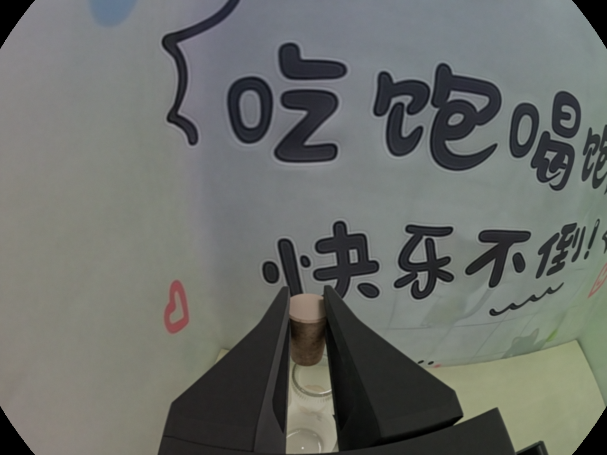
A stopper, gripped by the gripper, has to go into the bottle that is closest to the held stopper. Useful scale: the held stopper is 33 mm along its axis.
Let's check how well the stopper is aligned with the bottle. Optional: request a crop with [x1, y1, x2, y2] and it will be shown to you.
[220, 290, 360, 430]
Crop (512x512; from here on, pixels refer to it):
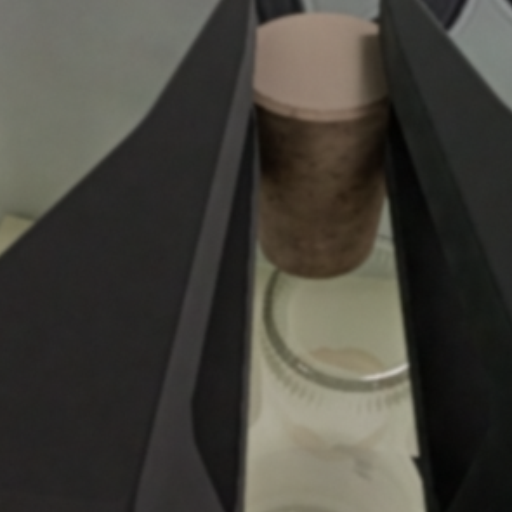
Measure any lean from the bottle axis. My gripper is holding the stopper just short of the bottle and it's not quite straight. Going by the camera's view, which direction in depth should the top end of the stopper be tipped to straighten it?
Toward the camera
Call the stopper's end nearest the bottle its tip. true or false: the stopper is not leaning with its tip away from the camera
true
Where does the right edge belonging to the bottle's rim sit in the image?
(433, 310)
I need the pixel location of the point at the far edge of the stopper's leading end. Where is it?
(322, 202)
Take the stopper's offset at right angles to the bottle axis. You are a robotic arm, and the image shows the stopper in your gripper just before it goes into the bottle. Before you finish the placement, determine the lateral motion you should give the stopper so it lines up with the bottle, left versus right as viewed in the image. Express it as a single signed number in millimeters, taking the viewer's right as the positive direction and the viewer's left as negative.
+7 mm
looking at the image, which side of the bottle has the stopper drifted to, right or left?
left
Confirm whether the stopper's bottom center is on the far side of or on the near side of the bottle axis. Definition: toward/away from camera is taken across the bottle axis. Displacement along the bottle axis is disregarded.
Far side
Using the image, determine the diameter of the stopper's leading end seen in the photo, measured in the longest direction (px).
118 px
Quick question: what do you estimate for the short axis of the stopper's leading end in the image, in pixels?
82 px
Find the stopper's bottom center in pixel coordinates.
(316, 241)
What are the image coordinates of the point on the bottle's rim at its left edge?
(282, 295)
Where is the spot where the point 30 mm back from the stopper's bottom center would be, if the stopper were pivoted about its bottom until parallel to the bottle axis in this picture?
(325, 121)
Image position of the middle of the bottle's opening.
(358, 304)
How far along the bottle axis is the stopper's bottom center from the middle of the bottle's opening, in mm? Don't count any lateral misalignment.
7 mm
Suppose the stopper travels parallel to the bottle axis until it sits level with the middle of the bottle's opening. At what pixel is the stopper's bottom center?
(314, 261)
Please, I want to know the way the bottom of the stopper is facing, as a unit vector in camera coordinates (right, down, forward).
[-0.02, 0.96, 0.29]
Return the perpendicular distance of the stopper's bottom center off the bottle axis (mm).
10 mm
